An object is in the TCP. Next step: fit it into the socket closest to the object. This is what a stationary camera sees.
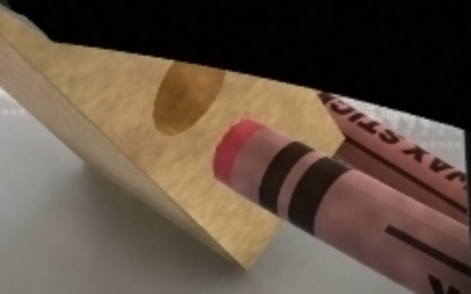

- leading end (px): [232, 149]
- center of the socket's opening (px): [191, 86]
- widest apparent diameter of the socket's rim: 112 px
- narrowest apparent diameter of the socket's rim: 56 px
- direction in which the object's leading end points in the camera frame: [-0.64, -0.40, 0.65]
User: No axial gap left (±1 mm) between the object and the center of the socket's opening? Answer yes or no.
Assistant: no
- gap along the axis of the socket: 7.1 mm
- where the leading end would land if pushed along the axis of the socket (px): [185, 120]
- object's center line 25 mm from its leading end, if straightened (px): [428, 268]
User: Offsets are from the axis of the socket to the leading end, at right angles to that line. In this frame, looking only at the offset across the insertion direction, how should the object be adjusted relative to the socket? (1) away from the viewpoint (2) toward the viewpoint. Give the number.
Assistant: 2
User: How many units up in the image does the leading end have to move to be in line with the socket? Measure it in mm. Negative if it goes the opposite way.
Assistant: 3.6
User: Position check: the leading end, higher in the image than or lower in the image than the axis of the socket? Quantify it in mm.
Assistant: lower, 3.6 mm
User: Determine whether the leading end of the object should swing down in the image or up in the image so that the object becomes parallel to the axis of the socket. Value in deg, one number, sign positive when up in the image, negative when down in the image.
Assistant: 3
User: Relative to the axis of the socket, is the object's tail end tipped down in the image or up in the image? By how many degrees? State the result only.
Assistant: up, 3 degrees
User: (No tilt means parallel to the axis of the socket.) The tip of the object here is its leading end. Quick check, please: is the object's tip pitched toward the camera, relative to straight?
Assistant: No
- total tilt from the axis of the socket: 3 degrees
